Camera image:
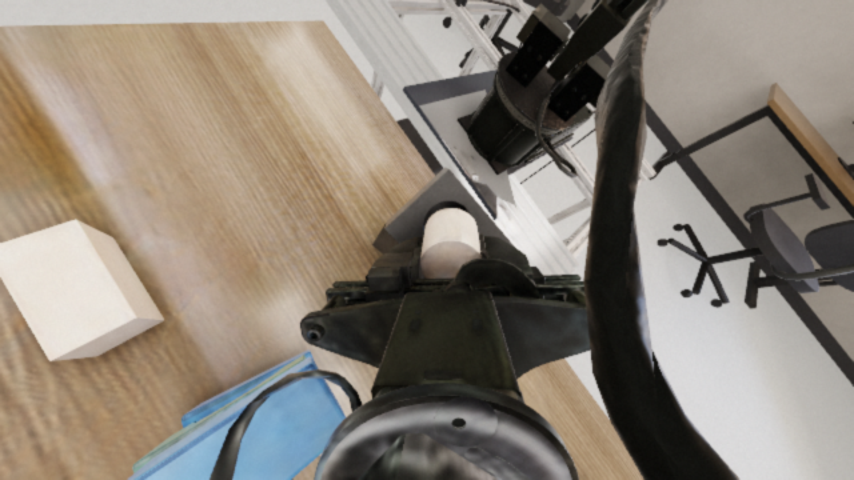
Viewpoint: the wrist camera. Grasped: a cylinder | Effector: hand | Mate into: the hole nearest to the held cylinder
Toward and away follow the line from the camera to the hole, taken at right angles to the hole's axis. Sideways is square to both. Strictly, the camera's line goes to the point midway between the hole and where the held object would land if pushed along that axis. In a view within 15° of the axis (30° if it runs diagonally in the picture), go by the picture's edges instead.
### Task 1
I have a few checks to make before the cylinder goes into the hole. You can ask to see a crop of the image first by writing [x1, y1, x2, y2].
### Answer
[380, 190, 520, 330]
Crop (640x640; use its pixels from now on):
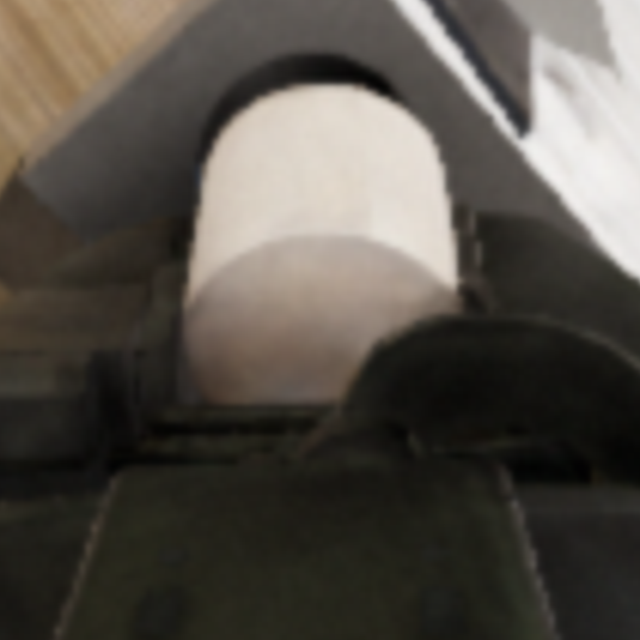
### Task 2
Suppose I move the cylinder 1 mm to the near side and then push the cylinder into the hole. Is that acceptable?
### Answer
No. That move goes the wrong way. Swing the cylinder's tail end 12.7 deg right and 11.1 deg to the near side, pivoting on its leading end. Shift the cylinder 1 mm to the far side. Then slide it straight in.
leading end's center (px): (322, 188)
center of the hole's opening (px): (309, 164)
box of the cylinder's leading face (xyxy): [205, 83, 442, 282]
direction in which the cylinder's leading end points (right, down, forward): [0.07, -0.56, 0.83]
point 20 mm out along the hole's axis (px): (331, 209)
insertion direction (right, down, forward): [-0.04, -0.32, 0.95]
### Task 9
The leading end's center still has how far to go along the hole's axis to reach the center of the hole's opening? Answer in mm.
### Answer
Can't tell exactly at this size: probably 2 to 18 mm. A closer look would help.
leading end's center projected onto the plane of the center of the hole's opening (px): (309, 159)
